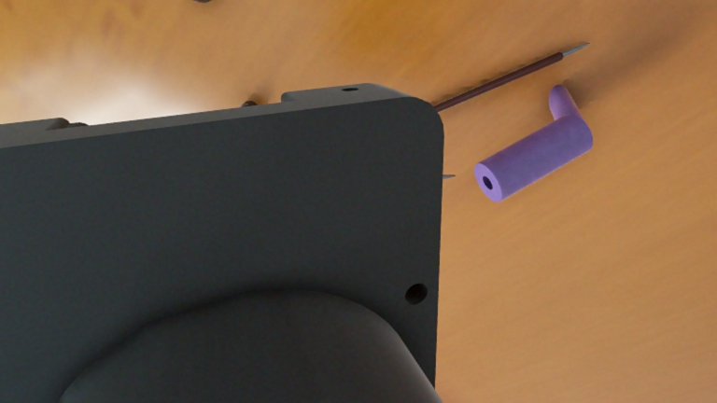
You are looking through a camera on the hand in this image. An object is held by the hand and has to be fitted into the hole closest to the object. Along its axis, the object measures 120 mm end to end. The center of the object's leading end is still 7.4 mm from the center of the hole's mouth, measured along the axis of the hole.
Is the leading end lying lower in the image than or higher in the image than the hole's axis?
Higher
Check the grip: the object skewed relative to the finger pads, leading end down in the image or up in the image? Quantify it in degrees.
Down, 1 degree
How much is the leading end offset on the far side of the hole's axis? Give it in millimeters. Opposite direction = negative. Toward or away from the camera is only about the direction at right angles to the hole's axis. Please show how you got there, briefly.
Leading end at (455, 175), hole at (487, 182)
Gap along the axis ≈ 7.4 mm
Pushed straight in, it lands at (471, 167)
Its miss has a component of 5.8 px farther from the camera
Scale that way ≈ 1.03 px/mm
Offset = 5.8 / 1.03 = 5.6 mm
Final answer: 5.6
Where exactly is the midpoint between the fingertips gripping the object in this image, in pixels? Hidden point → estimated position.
(215, 200)
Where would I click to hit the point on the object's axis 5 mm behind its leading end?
(444, 176)
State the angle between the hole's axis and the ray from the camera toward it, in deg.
67 degrees
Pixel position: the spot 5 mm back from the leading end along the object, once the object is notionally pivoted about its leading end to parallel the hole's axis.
(445, 181)
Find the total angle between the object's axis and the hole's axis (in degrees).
22 degrees
